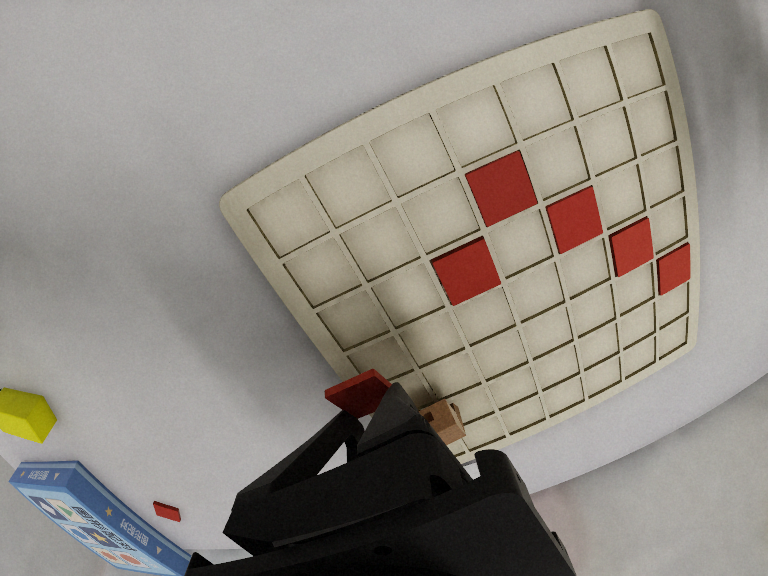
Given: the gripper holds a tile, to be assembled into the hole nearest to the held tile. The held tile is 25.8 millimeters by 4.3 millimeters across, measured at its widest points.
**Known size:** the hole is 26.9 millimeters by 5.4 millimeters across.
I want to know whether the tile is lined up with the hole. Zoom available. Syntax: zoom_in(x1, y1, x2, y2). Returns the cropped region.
zoom_in(320, 350, 480, 510)
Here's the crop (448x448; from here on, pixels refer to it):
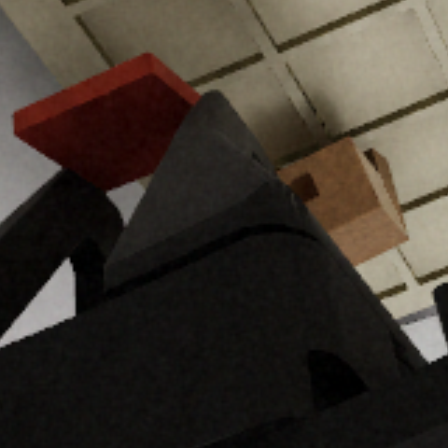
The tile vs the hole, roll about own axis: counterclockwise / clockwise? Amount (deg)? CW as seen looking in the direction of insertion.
Clockwise, 6.8°
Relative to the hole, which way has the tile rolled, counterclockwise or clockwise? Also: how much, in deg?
Clockwise, 6.8°
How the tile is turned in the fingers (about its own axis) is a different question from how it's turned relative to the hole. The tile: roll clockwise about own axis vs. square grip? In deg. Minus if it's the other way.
5.6
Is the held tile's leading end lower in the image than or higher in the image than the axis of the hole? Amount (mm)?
Higher, 2.4 mm
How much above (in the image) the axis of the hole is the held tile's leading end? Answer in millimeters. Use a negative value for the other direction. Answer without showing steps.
2.4
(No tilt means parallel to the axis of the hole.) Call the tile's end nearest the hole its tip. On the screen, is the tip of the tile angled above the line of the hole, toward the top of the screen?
No
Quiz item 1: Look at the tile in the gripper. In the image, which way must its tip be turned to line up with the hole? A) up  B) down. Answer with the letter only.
A
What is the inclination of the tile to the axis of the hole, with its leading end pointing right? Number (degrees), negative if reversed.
7.0
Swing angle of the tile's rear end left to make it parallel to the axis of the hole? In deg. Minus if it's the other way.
-7.0
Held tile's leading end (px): (165,158)
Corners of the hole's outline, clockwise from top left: (183,231), (309,171), (319,195), (191,256)
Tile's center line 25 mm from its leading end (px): (81,95)
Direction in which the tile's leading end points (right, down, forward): [0.50, 0.59, 0.63]
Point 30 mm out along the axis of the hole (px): (189,163)
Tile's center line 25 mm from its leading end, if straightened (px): (98,102)
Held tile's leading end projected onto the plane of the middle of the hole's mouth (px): (225,206)
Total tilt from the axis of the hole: 8.1°
